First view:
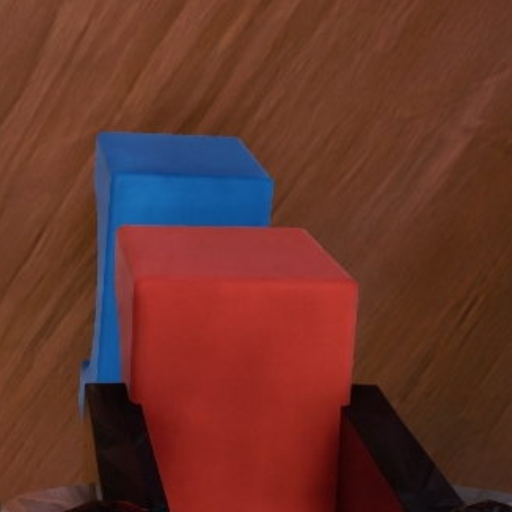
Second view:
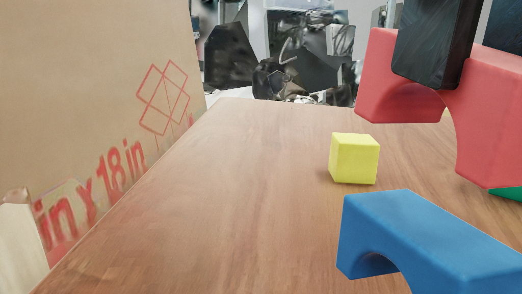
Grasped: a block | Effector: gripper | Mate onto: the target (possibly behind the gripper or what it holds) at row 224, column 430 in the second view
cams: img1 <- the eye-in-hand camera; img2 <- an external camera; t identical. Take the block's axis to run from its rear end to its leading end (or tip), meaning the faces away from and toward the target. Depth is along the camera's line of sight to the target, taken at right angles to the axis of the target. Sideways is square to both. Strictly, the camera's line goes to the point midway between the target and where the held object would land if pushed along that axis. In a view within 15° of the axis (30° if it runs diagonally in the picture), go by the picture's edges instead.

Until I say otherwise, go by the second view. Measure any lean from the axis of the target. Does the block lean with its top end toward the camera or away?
toward
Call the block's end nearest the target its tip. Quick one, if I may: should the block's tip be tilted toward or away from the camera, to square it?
Toward
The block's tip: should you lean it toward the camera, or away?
toward
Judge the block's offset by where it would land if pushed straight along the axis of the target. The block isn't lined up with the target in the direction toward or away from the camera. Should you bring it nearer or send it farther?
Nearer
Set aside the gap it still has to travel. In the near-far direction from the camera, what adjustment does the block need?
Move it nearer the camera.
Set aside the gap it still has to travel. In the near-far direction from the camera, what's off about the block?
It's too far from the camera.
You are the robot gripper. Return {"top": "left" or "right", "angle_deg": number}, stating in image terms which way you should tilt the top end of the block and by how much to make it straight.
{"top": "left", "angle_deg": 5}
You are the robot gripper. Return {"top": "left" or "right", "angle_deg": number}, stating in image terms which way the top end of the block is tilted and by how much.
{"top": "right", "angle_deg": 5}
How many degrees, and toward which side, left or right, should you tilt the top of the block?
5 degrees, left
